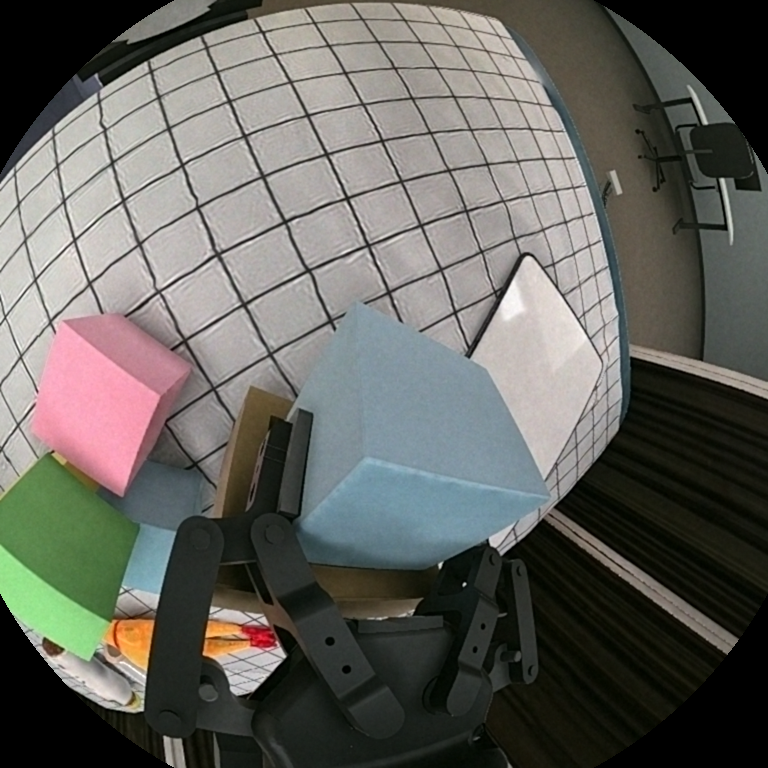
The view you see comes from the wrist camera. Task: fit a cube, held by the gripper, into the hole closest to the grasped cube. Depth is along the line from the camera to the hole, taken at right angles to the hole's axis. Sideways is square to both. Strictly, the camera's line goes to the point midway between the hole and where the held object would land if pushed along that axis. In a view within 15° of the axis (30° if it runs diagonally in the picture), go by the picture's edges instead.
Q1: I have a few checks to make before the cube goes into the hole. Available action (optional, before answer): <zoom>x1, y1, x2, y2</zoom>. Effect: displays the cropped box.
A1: <zoom>160, 270, 550, 660</zoom>
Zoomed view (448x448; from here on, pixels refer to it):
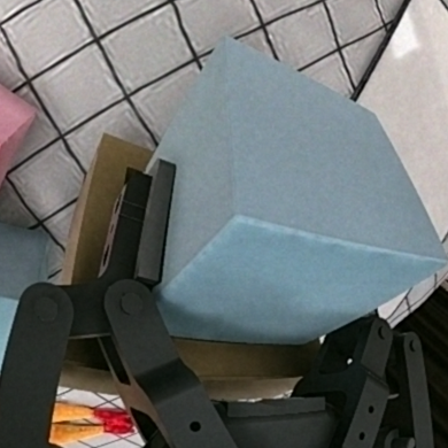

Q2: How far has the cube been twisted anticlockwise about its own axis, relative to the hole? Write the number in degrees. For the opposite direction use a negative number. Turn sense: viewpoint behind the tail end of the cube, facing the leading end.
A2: -2

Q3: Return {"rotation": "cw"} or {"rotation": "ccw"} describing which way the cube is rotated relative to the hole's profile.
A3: {"rotation": "cw"}

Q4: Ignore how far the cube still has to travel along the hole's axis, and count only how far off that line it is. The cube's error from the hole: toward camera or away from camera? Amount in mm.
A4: Toward camera, 1 mm.

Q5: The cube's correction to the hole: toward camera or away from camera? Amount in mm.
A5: Away from camera, 1 mm.

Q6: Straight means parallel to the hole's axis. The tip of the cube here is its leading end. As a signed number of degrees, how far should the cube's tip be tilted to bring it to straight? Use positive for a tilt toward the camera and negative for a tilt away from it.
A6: +5°

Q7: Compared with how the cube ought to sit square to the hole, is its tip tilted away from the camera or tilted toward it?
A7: Away from the camera

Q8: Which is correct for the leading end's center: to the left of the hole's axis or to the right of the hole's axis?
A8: Right

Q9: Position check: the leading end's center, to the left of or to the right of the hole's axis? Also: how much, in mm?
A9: Right, 5 mm
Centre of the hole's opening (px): (206, 256)
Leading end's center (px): (219, 258)
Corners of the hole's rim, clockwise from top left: (126, 165), (263, 210), (297, 345), (110, 328)
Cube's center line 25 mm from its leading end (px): (251, 227)
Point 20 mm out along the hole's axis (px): (230, 230)
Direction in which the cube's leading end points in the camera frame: [-0.52, 0.68, 0.51]
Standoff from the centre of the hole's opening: 5 mm
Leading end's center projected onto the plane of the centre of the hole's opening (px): (212, 265)
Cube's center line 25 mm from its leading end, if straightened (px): (253, 223)
